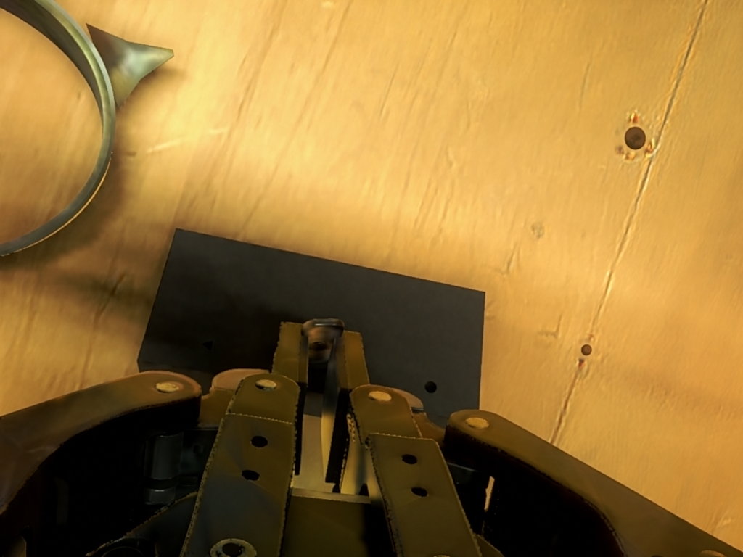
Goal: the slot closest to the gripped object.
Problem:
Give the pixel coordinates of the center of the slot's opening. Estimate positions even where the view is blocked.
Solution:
(321, 366)
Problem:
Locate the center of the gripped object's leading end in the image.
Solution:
(312, 360)
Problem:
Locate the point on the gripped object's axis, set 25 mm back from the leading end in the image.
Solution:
(325, 323)
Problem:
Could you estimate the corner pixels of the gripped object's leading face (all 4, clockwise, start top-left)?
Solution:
(296, 357), (328, 356), (328, 363), (296, 364)
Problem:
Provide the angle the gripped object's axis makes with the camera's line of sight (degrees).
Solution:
21.5 degrees
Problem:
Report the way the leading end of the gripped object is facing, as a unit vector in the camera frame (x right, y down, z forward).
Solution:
[-0.19, 0.45, 0.87]
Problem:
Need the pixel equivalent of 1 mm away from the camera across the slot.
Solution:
3.5
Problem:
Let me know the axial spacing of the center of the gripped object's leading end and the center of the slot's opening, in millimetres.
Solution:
2.1 mm
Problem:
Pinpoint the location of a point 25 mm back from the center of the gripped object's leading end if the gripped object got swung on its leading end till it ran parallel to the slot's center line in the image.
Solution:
(326, 323)
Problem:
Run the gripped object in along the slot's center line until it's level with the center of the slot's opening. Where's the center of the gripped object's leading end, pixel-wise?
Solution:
(311, 363)
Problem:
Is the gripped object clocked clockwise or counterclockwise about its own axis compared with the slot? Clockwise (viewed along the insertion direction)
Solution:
counterclockwise
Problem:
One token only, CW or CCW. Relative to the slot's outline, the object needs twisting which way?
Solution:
CW
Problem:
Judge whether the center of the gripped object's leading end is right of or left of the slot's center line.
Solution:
left
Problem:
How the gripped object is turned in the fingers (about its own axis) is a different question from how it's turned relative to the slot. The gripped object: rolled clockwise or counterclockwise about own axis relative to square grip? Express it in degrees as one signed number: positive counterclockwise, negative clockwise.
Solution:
10.3
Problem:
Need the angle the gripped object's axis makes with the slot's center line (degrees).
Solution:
0.5 degrees
